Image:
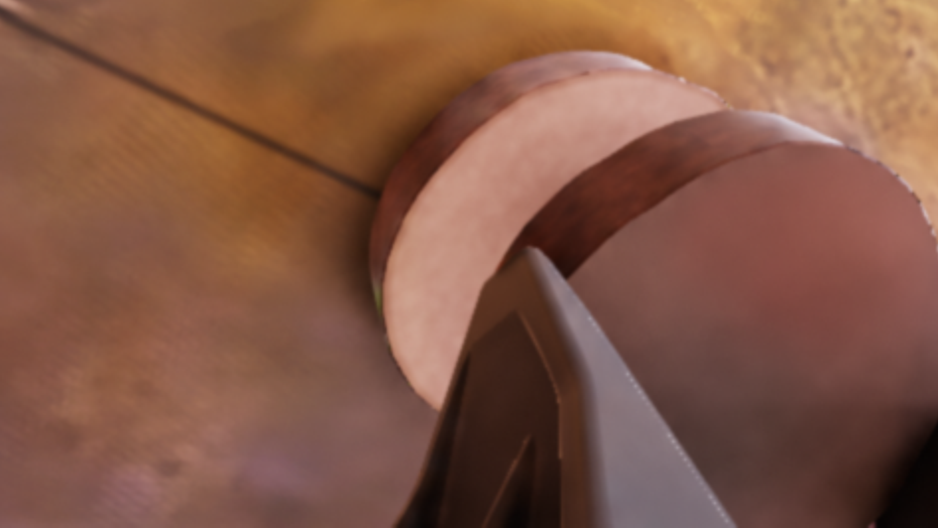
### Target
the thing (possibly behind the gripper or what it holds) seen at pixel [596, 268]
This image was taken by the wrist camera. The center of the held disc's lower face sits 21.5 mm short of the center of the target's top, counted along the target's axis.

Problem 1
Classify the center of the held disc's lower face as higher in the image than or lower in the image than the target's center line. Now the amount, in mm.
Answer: lower, 2.0 mm

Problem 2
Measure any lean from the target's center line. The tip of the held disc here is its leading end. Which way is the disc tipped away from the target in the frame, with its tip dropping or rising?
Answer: rising

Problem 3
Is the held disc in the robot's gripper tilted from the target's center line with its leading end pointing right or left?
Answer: right

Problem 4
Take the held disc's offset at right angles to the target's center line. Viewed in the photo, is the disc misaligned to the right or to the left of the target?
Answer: Right

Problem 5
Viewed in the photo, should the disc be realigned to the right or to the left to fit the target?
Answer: Left
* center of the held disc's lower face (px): (689, 327)
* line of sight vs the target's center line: 29°
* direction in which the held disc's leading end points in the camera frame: [-0.31, -0.30, 0.90]
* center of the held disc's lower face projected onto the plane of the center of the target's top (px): (634, 274)
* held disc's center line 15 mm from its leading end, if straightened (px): (736, 372)
